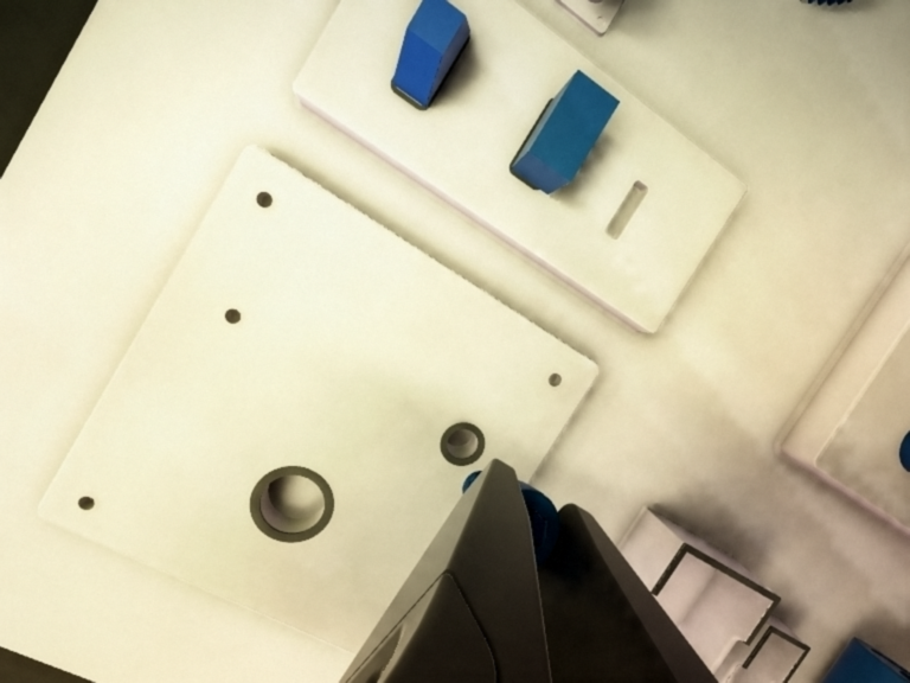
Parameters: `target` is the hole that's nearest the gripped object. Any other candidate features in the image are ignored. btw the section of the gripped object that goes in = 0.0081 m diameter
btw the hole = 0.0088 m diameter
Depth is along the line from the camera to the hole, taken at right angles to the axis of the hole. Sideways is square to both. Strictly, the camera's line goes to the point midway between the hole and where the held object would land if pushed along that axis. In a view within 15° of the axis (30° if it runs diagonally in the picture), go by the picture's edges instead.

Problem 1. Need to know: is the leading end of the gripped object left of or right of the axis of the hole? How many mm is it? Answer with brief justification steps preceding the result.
Leading end at [479, 488], hole at [462, 444]
Gap along the axis ≈ 26.2 mm
Pushed straight in, it lands at [462, 445]
Its miss has a component of 0.5 px left
Scale that way ≈ 3.56 px/mm
Offset = 0.5 / 3.56 = 0.1 mm
Final answer: left, 0.1 mm
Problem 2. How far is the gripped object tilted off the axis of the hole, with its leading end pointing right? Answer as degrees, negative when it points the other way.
-9
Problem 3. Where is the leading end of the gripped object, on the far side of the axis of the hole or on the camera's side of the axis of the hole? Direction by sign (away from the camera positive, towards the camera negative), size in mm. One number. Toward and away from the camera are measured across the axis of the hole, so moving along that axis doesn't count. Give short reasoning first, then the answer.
Leading end at [479, 488], hole at [462, 444]
Gap along the axis ≈ 26.2 mm
Pushed straight in, it lands at [462, 445]
Its miss has a component of 0.8 px away from the camera
Scale that way ≈ 3.36 px/mm
Offset = 0.8 / 3.36 = 0.2 mm
Final answer: +0.2
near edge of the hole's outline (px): [457, 430]
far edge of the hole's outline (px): [468, 458]
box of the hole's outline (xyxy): [447, 429, 478, 459]
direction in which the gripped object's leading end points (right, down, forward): [-0.20, 0.10, 0.97]
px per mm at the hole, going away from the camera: 3.4
